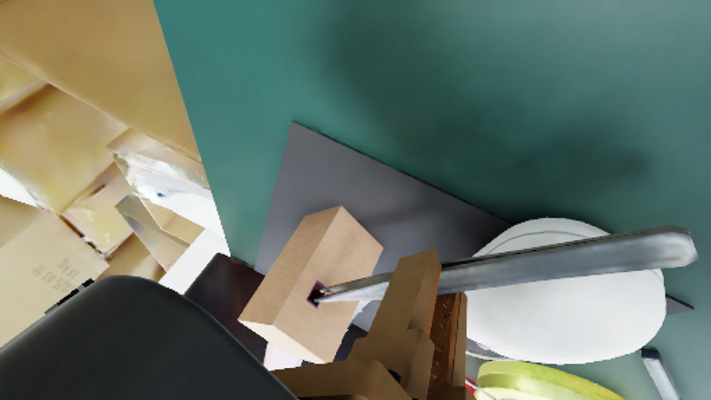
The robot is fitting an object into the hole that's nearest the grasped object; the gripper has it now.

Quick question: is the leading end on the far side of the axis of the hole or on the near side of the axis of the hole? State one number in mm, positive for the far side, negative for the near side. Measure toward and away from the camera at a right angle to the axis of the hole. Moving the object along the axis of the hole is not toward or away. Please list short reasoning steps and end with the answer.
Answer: Leading end at (317, 295), hole at (317, 294)
Gap along the axis ≈ 0.5 mm
Pushed straight in, it lands at (317, 295)
Its miss has a component of 0.3 px to the far side
Scale that way ≈ 1.72 px/mm
Offset = 0.3 / 1.72 = 0.2 mm
Final answer: 0.2

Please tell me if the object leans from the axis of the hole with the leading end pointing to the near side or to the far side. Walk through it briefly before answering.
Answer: Leading end at (317, 295)
50 mm back along its center line: (400, 283)
If it were straight, that would be at (395, 297)
The difference has a component of 5.5 px to the far side
At about 1.8 px/mm, that's 5.5 / 1.8 = 3.1 mm
Its tail end leans asin(3.1 / 50) = 4° that way, so its leading end points to the near side
Final answer: near side

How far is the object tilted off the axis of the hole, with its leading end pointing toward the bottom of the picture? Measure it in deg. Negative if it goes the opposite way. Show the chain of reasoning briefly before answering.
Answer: Leading end at (317, 295)
50 mm back along its center line: (400, 283)
If it were straight, that would be at (395, 297)
The difference has a component of 13.7 px toward the top of the picture
At about 2.76 px/mm, that's 13.7 / 2.76 = 5.0 mm
Its tail end leans asin(5.0 / 50) = 6° that way, so its leading end points toward the bottom of the picture
Final answer: 6

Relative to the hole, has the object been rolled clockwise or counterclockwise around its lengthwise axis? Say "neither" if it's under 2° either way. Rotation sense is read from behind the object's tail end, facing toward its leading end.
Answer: clockwise
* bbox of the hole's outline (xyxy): [307, 281, 326, 306]
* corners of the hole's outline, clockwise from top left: (317, 281), (326, 289), (316, 306), (307, 299)
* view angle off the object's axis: 39°
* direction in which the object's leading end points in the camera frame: [-0.70, 0.27, 0.66]
